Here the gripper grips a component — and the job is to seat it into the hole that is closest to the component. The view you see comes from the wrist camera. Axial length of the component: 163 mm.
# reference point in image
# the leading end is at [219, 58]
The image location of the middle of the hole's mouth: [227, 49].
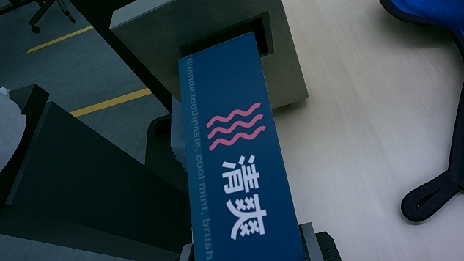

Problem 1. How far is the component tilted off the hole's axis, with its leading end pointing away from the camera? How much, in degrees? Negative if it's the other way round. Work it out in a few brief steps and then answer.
If it were straight, the component would be seen about 43° from end-on
It's seen about 51° from end-on
Its back end leans 51 - 43 = 8° further from the camera, so its leading end points nearer to the camera
So: -8
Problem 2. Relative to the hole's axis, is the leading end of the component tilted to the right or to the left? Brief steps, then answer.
Leading end at [219, 58]
50 mm back along its center line: [229, 125]
If it were straight, that would be at [224, 119]
The difference has a component of 3.5 px to the right
At about 1.71 px/mm, that's 3.5 / 1.71 = 2.0 mm
Its back end leans asin(2.0 / 50) = 2° that way, so its leading end points to the left
So: Left
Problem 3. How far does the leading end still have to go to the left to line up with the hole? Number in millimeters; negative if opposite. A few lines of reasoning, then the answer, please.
Leading end at [219, 58], hole at [227, 49]
Gap along the axis ≈ 5.5 mm
Pushed straight in, it lands at [219, 53]
Its miss has a component of 8.9 px to the left
Scale that way ≈ 1.48 px/mm
Offset = 8.9 / 1.48 = 6.0 mm
So: -6.0
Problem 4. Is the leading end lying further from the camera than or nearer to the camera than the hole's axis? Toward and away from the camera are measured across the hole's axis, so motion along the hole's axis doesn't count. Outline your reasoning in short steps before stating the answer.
Leading end at [219, 58], hole at [227, 49]
Gap along the axis ≈ 5.5 mm
Pushed straight in, it lands at [219, 53]
Its miss has a component of 2.5 px further from the camera
Scale that way ≈ 1.15 px/mm
Offset = 2.5 / 1.15 = 2.2 mm
So: Further
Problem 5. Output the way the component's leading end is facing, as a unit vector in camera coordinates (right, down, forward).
[-0.13, -0.90, 0.41]
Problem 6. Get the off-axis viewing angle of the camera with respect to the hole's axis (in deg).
41°
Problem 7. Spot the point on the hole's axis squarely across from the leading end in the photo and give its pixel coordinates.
[228, 55]
